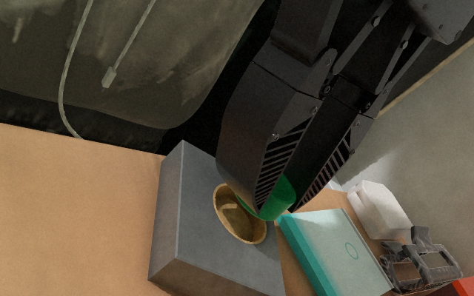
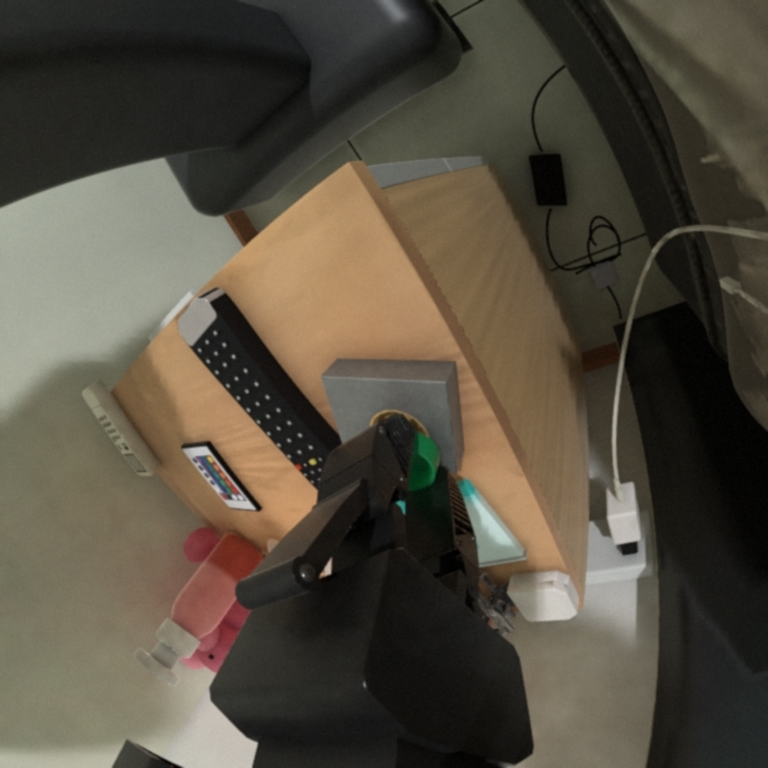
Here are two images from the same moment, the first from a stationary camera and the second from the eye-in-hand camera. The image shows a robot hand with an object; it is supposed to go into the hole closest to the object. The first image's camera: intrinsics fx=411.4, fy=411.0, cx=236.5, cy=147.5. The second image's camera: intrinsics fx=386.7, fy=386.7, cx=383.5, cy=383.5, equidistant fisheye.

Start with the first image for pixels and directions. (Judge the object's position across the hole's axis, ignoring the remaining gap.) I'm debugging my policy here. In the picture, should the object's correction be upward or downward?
Downward
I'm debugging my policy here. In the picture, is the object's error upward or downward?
Upward
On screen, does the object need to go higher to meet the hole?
No
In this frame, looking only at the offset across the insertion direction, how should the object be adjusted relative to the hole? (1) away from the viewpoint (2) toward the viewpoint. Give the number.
2
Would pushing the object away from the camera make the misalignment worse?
Yes
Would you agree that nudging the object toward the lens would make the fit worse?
No
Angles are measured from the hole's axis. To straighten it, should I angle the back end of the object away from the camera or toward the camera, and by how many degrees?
Toward the camera, 3 degrees
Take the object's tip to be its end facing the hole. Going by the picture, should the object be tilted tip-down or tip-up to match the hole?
tip-up
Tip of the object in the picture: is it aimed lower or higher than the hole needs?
lower
